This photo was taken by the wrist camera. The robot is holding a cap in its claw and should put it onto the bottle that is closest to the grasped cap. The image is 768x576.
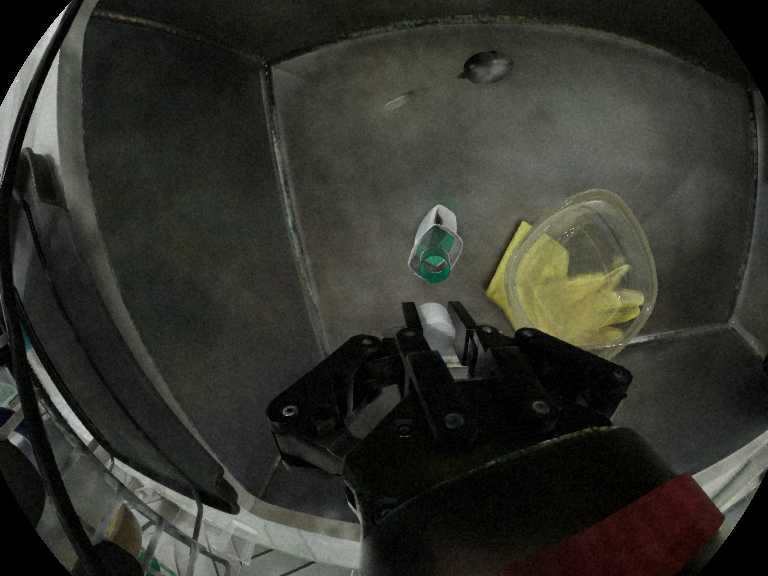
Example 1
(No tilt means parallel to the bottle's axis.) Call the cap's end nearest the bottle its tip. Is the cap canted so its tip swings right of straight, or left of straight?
Left

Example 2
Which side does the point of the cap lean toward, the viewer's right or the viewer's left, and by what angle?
The viewer's left, 12.9°

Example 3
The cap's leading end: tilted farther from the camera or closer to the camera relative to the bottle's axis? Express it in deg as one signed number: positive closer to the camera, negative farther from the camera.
3.6

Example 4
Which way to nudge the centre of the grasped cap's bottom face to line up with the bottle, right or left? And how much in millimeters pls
right, 2 mm

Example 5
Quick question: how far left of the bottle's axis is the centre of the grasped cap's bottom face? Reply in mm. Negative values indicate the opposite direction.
2

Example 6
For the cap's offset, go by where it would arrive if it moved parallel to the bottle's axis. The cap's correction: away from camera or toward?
Toward the camera.

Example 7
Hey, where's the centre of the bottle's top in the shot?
(434, 269)

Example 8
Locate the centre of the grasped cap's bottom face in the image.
(429, 319)

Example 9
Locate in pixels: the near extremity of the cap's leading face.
(430, 302)

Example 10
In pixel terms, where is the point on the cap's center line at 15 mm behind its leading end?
(434, 334)

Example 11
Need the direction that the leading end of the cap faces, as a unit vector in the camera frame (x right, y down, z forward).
[-0.06, -0.47, 0.88]

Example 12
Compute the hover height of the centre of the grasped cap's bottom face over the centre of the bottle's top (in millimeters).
32 mm

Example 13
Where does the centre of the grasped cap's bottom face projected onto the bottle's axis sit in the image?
(434, 289)

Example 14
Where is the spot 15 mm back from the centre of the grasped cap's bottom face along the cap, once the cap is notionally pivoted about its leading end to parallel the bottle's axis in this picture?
(428, 333)

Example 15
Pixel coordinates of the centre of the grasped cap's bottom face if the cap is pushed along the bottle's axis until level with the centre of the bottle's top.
(430, 295)

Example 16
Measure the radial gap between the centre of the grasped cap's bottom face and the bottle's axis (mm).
19 mm
